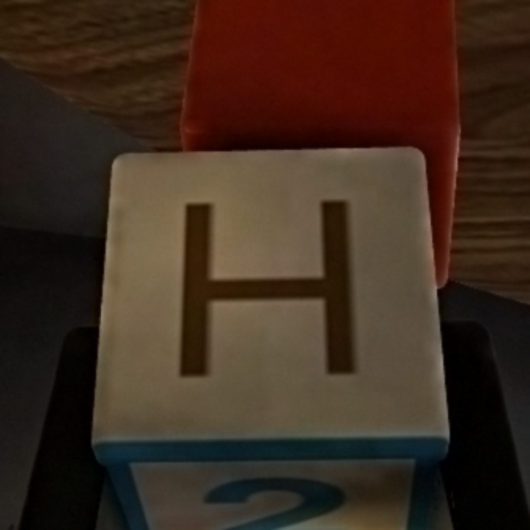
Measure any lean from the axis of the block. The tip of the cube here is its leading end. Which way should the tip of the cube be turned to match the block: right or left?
Right

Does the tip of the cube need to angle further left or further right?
Further right

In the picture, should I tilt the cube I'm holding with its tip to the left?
No

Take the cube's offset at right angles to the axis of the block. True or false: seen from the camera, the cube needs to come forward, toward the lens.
False

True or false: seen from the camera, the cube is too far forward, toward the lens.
True

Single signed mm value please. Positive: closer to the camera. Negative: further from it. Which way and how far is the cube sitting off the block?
6

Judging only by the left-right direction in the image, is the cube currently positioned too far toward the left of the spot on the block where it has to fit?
Yes

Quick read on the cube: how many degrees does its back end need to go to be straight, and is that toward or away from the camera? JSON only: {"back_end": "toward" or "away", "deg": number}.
{"back_end": "toward", "deg": 6}

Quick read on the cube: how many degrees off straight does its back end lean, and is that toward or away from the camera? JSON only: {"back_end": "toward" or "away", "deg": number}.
{"back_end": "away", "deg": 6}
